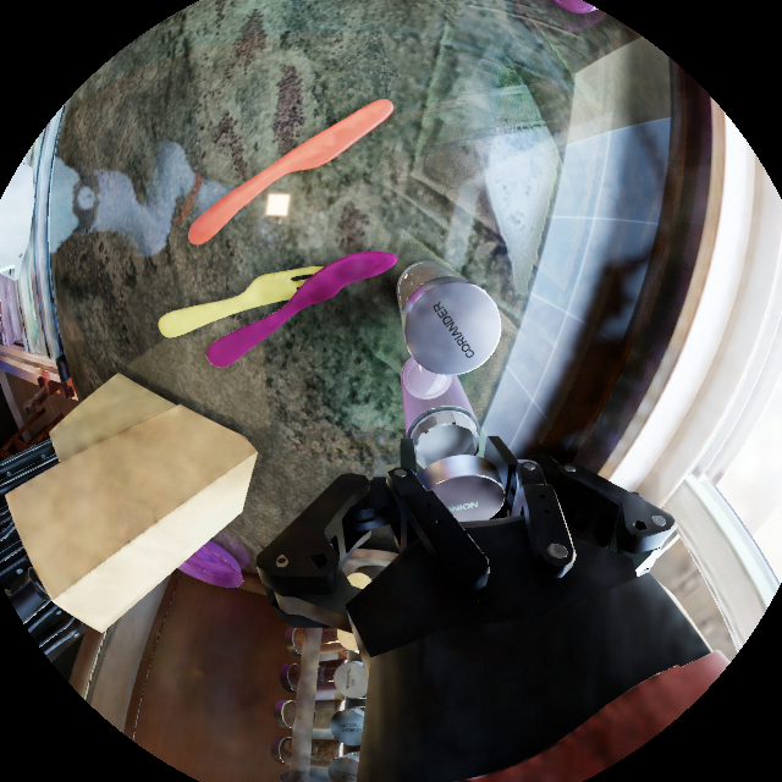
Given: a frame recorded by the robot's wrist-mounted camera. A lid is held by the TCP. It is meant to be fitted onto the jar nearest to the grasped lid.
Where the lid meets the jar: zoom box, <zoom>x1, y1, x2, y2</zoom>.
<zoom>370, 400, 530, 560</zoom>
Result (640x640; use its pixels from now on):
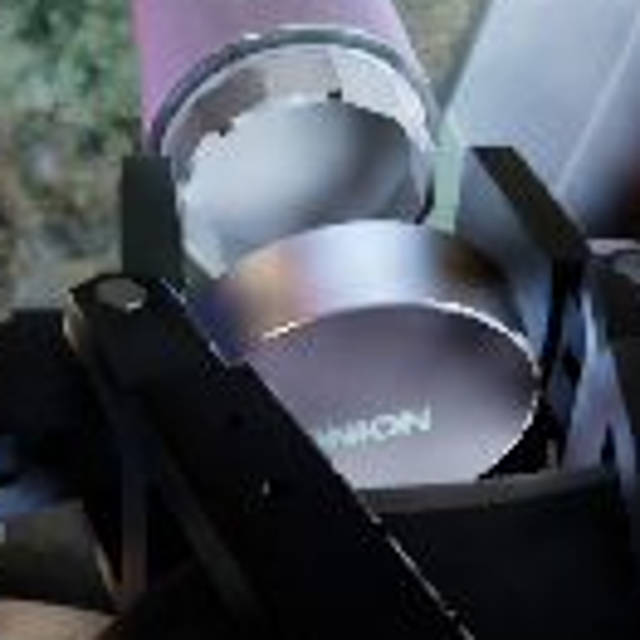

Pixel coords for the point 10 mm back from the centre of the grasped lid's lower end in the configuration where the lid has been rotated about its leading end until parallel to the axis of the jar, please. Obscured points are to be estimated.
(359, 411)

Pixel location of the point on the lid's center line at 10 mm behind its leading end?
(357, 412)

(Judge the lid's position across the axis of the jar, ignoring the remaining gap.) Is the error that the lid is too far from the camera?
Yes

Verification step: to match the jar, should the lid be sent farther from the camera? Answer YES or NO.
NO

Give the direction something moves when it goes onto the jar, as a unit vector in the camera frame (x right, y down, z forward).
[-0.02, -0.50, 0.87]

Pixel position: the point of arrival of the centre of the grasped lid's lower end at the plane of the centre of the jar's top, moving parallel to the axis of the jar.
(310, 210)

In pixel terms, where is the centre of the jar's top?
(306, 200)

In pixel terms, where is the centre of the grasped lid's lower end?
(344, 348)

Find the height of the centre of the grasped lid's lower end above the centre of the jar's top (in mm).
26

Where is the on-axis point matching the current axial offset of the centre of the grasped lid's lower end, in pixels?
(340, 338)
